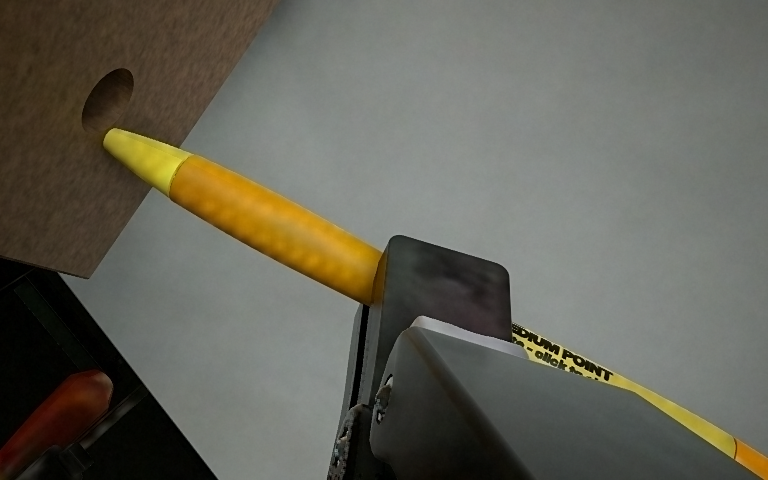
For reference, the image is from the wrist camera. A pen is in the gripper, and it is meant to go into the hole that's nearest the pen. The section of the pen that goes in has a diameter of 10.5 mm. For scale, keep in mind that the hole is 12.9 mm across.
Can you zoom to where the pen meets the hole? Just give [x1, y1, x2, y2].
[40, 0, 330, 290]
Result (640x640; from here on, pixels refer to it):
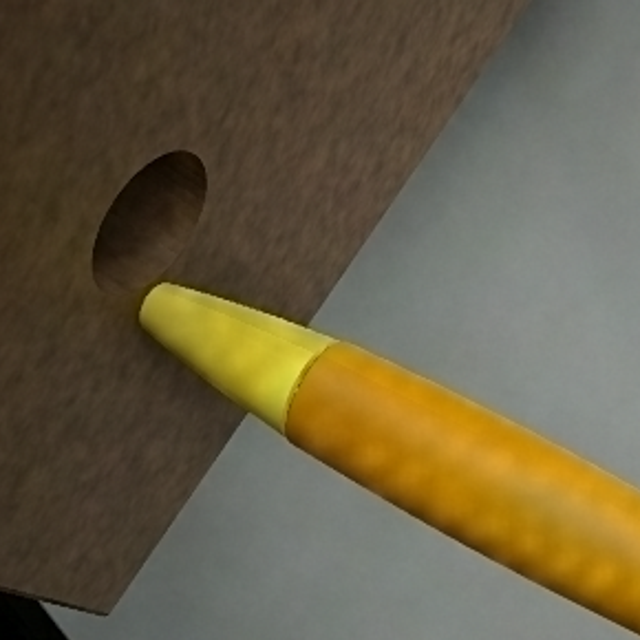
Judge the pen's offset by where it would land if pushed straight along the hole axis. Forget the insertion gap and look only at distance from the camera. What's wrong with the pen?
Too far from the camera.
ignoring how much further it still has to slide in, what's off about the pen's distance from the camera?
it's too far
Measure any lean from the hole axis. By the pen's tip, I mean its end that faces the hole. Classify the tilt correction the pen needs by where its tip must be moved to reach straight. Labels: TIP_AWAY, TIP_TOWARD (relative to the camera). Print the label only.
TIP_AWAY
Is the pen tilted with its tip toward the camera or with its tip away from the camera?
It's tilted 2° with its tip toward the camera.
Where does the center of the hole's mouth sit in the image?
[151, 224]
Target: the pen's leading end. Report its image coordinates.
[153, 304]
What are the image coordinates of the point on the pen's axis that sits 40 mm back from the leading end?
[579, 532]
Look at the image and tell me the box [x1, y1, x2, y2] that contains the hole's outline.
[91, 150, 206, 296]
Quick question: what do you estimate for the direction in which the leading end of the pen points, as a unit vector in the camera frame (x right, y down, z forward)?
[-0.88, -0.47, 0.09]
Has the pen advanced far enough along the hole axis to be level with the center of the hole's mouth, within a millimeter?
yes
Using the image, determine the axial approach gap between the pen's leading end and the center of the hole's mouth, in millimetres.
0.4 mm
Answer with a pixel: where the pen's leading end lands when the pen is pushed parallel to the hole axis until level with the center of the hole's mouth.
[149, 301]
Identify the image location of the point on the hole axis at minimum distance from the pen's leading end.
[155, 227]
